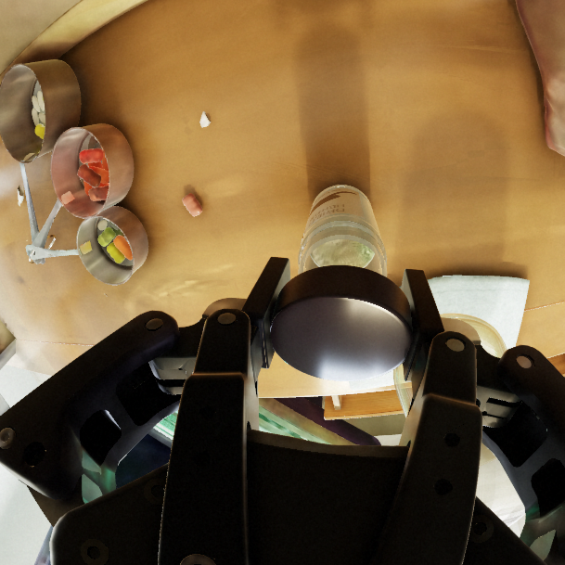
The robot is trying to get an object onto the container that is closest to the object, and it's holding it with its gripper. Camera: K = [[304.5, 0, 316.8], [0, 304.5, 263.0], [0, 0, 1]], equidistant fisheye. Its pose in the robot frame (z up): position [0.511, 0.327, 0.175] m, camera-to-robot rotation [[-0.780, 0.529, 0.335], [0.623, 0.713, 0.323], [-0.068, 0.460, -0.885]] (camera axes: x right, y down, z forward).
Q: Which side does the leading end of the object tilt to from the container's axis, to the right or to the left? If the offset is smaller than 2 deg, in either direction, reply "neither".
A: right
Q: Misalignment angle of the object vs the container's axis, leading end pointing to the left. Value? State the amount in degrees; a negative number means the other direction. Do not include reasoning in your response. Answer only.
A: -4
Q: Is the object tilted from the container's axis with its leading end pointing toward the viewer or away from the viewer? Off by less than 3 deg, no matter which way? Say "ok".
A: toward
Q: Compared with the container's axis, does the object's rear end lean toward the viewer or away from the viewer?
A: away
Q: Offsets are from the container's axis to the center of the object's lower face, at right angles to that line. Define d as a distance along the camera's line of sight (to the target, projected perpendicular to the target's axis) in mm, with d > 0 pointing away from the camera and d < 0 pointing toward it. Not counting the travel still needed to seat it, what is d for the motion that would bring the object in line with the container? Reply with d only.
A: 4.3
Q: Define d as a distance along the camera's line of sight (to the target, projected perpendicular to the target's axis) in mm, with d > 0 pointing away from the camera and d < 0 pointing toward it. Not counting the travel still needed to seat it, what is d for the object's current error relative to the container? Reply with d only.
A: -4.3
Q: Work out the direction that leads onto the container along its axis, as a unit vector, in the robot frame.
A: [0.00, 0.00, -1.00]
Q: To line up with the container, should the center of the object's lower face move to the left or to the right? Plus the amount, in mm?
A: 0.0 mm
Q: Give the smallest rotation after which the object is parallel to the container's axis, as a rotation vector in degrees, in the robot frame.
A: [7, -10, 0]
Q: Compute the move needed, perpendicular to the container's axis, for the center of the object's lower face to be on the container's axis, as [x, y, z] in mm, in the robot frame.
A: [2.5, 3.5, 0.0]
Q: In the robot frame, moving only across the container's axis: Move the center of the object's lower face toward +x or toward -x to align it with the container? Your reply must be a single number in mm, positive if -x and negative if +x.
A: -2.5
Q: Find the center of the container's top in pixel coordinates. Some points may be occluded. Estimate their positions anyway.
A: [342, 276]
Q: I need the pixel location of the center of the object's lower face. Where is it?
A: [342, 317]
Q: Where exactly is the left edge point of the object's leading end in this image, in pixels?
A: [277, 313]
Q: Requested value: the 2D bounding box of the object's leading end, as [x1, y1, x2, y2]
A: [276, 264, 410, 355]
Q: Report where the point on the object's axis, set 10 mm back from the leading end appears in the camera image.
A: [340, 341]
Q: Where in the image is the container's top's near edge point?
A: [342, 234]
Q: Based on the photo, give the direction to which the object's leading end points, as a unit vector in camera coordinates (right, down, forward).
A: [0.13, -0.62, 0.77]
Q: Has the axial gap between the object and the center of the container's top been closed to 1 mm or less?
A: no
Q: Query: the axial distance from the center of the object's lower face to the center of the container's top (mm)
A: 34.2
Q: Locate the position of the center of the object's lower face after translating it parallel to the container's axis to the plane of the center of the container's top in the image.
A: [342, 267]
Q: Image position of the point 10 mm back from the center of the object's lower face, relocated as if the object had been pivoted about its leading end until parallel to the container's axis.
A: [342, 337]
